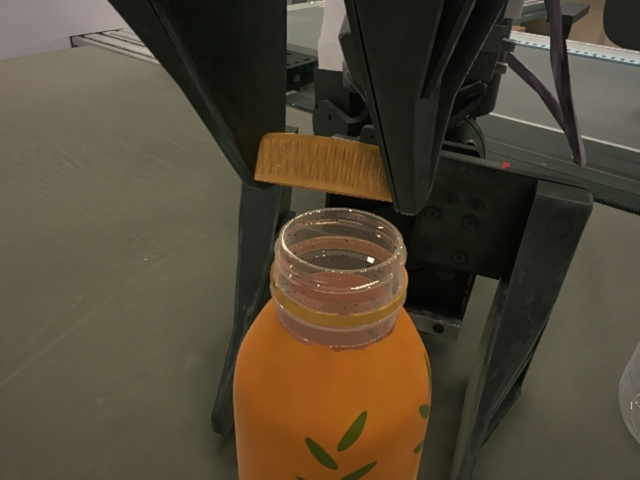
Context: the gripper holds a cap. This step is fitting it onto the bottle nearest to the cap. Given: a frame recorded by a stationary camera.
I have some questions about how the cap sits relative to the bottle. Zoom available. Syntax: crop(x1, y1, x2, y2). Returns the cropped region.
crop(230, 100, 520, 390)
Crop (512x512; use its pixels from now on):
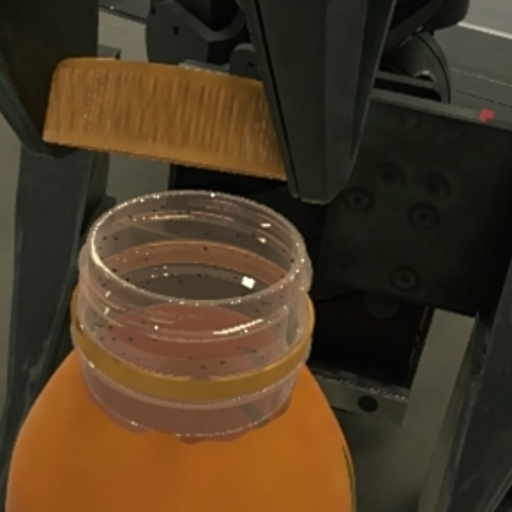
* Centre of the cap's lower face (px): [176, 161]
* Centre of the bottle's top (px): [196, 242]
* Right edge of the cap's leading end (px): [309, 182]
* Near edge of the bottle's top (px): [194, 305]
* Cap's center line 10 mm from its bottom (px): [186, 95]
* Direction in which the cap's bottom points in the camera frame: [-0.15, 0.99, 0.07]
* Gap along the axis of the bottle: 13.5 mm
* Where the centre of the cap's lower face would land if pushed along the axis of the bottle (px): [172, 238]
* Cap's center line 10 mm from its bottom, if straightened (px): [179, 99]
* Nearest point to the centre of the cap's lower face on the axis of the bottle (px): [201, 165]

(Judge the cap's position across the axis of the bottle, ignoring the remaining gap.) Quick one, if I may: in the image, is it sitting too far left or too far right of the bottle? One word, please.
left

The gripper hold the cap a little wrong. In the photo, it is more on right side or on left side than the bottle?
Left side

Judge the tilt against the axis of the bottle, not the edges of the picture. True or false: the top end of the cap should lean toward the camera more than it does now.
True

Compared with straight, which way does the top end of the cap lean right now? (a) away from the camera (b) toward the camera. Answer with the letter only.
a

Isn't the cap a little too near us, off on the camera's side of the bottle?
No

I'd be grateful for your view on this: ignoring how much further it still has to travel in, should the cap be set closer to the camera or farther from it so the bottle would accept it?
closer

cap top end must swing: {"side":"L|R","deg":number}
{"side":"L","deg":6}

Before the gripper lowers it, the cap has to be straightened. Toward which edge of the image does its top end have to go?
Left
